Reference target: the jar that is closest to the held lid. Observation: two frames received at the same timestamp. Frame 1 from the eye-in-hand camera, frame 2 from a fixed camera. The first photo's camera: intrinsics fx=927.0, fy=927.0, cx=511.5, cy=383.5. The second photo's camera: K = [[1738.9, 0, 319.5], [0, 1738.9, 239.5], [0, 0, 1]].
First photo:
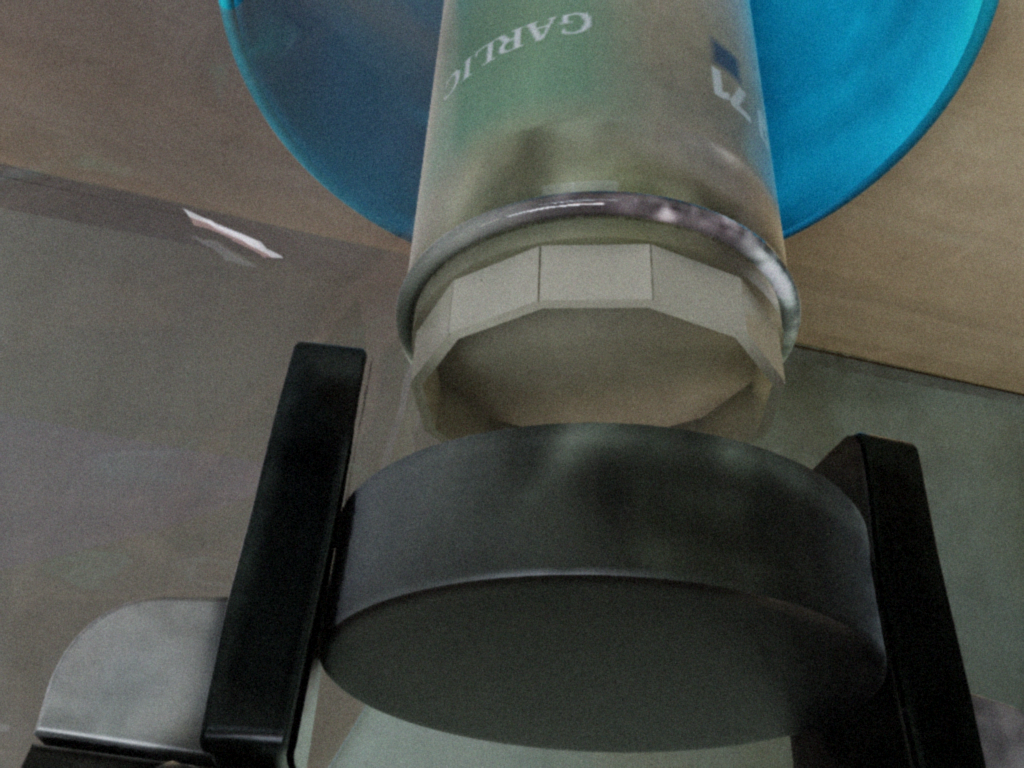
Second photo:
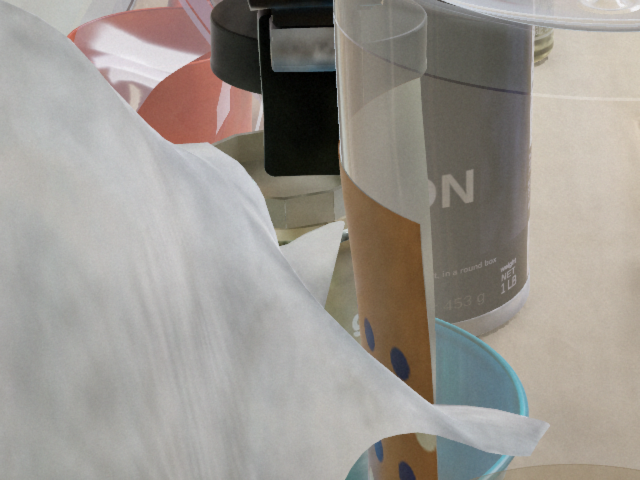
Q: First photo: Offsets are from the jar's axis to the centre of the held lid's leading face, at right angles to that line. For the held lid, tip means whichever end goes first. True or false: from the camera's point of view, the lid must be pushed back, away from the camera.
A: True
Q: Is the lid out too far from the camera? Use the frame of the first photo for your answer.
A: No
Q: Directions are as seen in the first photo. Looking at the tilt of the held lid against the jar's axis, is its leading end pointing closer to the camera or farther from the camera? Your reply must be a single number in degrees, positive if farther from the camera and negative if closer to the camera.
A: 3
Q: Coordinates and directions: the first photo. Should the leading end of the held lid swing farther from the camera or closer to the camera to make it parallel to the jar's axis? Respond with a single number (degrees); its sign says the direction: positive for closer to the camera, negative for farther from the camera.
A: 3
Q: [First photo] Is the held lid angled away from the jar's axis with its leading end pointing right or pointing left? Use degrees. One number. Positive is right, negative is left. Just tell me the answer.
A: 0
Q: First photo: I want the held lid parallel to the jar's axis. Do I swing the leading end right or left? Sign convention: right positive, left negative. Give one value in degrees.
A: 0
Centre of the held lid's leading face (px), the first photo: (595, 558)
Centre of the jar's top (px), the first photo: (594, 408)
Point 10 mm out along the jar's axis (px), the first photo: (594, 484)
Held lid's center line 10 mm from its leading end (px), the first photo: (595, 660)
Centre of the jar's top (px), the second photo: (281, 161)
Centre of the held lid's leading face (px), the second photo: (318, 64)
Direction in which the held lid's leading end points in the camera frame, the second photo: [-0.01, 0.91, 0.41]
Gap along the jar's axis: 22.8 mm
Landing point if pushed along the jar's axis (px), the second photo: (321, 155)
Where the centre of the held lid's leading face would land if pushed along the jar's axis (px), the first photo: (594, 362)
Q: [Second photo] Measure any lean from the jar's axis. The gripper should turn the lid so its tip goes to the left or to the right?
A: So the tip goes to the right.
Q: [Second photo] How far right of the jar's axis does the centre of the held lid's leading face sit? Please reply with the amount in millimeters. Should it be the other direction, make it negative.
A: 9.5
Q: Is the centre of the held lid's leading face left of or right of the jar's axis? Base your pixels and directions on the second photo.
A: Right
